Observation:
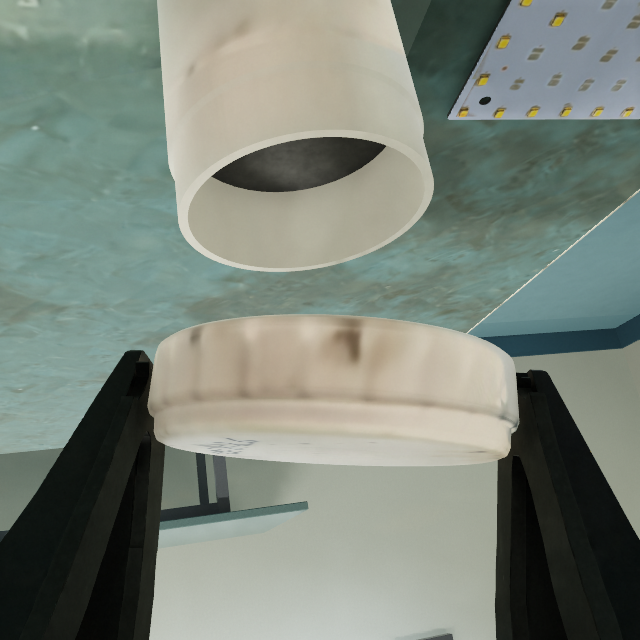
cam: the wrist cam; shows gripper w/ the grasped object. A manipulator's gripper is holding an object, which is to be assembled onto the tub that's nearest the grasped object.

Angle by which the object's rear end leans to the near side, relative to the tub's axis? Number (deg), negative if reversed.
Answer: -3.8

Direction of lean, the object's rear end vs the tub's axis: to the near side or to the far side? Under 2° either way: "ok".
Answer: far side

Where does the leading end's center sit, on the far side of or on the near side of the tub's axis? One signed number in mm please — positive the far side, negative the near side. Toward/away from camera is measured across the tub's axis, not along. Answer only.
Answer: -5

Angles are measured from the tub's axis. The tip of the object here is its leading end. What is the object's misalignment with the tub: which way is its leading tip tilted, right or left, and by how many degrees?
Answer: Right, 11.8 degrees

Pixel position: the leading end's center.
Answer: (333, 364)

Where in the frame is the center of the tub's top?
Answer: (307, 213)

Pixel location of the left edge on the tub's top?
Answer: (181, 235)

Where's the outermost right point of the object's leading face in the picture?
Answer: (509, 370)

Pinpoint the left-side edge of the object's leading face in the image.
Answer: (164, 359)

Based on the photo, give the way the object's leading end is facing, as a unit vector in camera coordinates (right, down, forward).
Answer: [0.05, -0.96, 0.29]

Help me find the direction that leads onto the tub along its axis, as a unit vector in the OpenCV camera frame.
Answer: [-0.15, -0.92, 0.36]

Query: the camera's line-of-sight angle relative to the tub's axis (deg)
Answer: 59.2°

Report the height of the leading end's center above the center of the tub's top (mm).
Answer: 35 mm

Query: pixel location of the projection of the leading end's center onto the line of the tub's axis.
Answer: (335, 372)

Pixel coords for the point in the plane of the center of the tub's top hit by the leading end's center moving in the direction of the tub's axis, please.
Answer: (305, 200)

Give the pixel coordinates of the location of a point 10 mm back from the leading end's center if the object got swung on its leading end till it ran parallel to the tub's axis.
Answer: (343, 418)
